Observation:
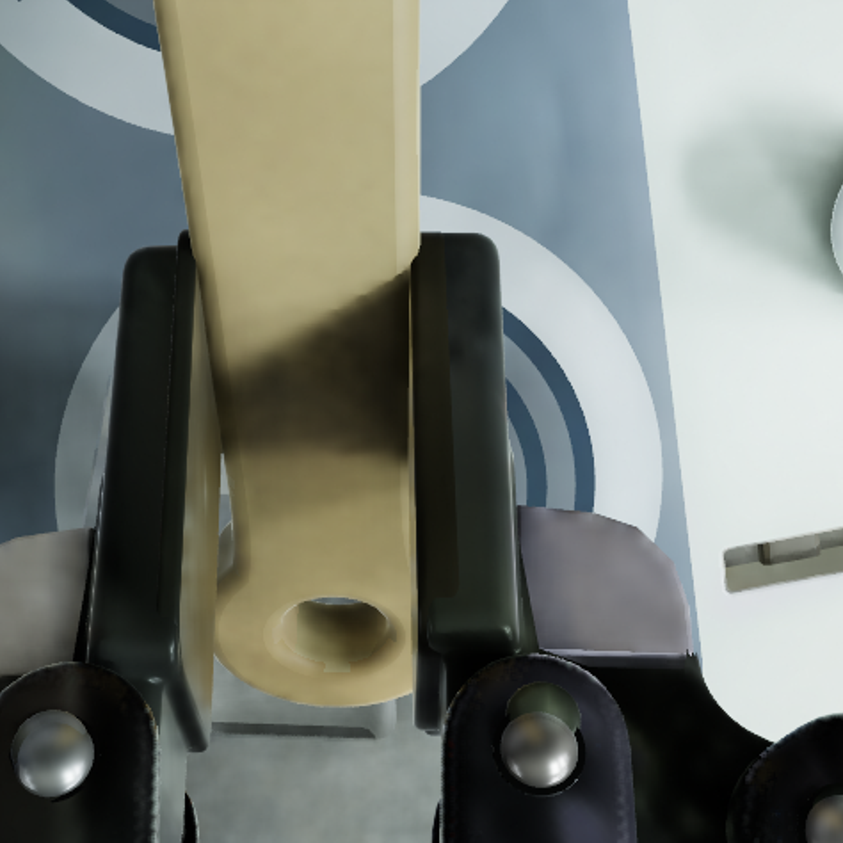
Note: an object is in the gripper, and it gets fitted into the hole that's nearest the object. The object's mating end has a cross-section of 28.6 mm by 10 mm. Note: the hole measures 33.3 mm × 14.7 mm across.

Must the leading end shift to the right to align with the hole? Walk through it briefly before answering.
Leading end at [341, 677], hole at [261, 683]
Gap along the axis ≈ 9.4 mm
Pushed straight in, it lands at [335, 723]
Its miss has a component of 77.8 px to the right
Scale that way ≈ 8.17 px/mm
Offset = 77.8 / 8.17 = 9.5 mm
Answer: No

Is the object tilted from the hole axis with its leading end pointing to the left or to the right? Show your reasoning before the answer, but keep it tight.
Leading end at [341, 677]
50 mm back along its center line: [316, 353]
If it were straight, that would be at [387, 354]
The difference has a component of 71.0 px to the left
At about 11.06 px/mm, that's 71.0 / 11.06 = 6.4 mm
Its tail end leans asin(6.4 / 50) = 7° that way, so its leading end points to the right
Answer: Right

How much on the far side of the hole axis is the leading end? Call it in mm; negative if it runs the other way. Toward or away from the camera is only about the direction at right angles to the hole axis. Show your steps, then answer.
Leading end at [341, 677], hole at [261, 683]
Gap along the axis ≈ 9.4 mm
Pushed straight in, it lands at [335, 723]
Its miss has a component of 32.4 px nearer to the camera
Scale that way ≈ 6.92 px/mm
Offset = 32.4 / 6.92 = 4.7 mm
Answer: -4.7

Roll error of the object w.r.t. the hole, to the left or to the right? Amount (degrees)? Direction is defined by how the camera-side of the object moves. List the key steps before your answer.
Across its leading end, its midline runs from [288, 678] to [395, 677]
Matched to the hole, that would run from [288, 679] to [395, 675]
So it's rolled about 2° to the left
Answer: Left, 2°

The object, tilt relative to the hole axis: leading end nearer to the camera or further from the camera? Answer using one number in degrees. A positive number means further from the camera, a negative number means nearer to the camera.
1

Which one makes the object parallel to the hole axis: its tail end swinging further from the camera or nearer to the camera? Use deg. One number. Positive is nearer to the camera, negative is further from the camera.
-1

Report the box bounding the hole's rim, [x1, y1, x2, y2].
[117, 630, 397, 739]

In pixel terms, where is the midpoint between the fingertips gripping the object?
[315, 309]

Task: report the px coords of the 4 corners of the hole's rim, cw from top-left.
[131, 630], [393, 640], [397, 739], [117, 730]
